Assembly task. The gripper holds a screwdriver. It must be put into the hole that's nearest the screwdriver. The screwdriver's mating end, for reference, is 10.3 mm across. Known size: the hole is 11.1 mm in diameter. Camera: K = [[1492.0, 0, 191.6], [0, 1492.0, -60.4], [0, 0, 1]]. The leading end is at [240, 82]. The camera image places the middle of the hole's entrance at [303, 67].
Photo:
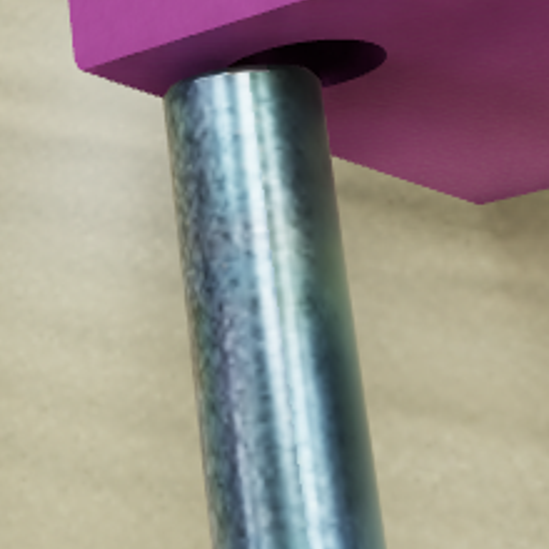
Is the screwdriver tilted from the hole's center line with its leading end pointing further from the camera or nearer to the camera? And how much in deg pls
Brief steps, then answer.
Leading end at [240, 82]
20 mm back along its center line: [280, 402]
If it were straight, that would be at [285, 400]
The difference has a component of 2.0 px further from the camera
At about 1.51 px/mm, that's 2.0 / 1.51 = 1.3 mm
Its rear end leans asin(1.3 / 20) = 4° that way, so its leading end points nearer to the camera
Answer: Nearer, 4°
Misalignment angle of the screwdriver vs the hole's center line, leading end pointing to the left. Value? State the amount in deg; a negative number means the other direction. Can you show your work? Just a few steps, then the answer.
Leading end at [240, 82]
20 mm back along its center line: [280, 402]
If it were straight, that would be at [285, 400]
The difference has a component of 6.1 px to the left
At about 16.54 px/mm, that's 6.1 / 16.54 = 0.4 mm
Its rear end leans asin(0.4 / 20) = 1° that way, so its leading end points to the right
Answer: -1
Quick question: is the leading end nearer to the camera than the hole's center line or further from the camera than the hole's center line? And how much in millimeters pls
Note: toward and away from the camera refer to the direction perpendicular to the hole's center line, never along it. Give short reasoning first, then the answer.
Leading end at [240, 82], hole at [303, 67]
Gap along the axis ≈ 0.9 mm
Pushed straight in, it lands at [238, 69]
Its miss has a component of 7.5 px nearer to the camera
Scale that way ≈ 4.45 px/mm
Offset = 7.5 / 4.45 = 1.7 mm
Answer: Nearer, 1.7 mm
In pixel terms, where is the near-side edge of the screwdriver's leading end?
[235, 64]
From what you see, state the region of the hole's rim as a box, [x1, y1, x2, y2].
[219, 39, 386, 93]
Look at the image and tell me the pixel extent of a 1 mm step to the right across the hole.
15.1
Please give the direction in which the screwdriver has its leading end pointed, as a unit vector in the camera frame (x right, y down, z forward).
[-0.11, -0.94, 0.31]
